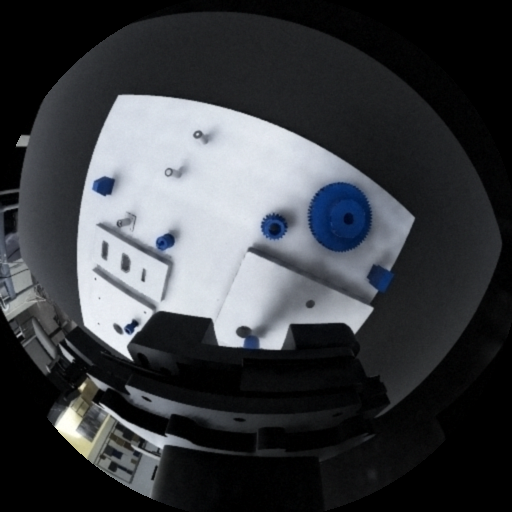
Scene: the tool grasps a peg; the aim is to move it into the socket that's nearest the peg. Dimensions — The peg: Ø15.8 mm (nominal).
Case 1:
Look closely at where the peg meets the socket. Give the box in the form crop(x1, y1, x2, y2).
crop(200, 270, 300, 370)
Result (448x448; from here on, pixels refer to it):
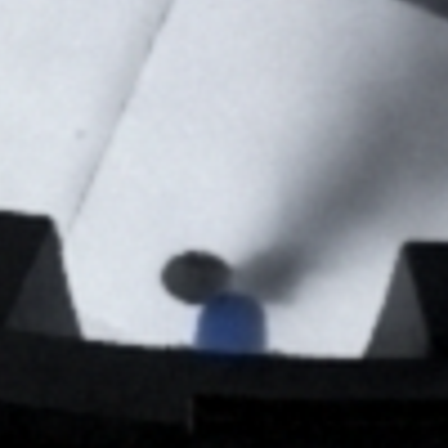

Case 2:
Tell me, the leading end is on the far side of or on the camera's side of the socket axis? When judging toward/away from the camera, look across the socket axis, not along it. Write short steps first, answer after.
Leading end at (231, 323), socket at (198, 279)
Gap along the axis ≈ 7.9 mm
Pushed straight in, it lands at (233, 300)
Its miss has a component of 17.0 px away from the camera
Scale that way ≈ 3.12 px/mm
Offset = 17.0 / 3.12 = 5.4 mm
Final answer: Far side

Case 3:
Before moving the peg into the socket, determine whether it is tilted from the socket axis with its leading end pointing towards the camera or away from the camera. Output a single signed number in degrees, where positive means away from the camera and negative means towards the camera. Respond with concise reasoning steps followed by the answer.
If it were straight, the peg would be seen about 44° from end-on
It's seen about 24° from end-on
Its tail end leans 44 - 24 = 20° towards the camera, so its leading end points away from the camera
Final answer: 20

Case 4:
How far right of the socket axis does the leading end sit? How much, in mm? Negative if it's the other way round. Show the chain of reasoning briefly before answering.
Leading end at (231, 323), socket at (198, 279)
Gap along the axis ≈ 7.9 mm
Pushed straight in, it lands at (233, 300)
Its miss has a component of 38.0 px right
Scale that way ≈ 4.32 px/mm
Offset = 38.0 / 4.32 = 8.8 mm
Final answer: 8.8

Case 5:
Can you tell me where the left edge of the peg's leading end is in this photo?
(197, 319)

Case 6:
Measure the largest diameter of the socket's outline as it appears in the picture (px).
73 px

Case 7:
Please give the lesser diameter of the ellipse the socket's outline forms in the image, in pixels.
53 px

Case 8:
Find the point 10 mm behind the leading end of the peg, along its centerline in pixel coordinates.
(230, 341)

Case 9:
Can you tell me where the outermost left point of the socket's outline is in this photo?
(161, 275)

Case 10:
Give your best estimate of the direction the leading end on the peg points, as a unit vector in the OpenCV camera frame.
[0.01, 0.06, 1.00]
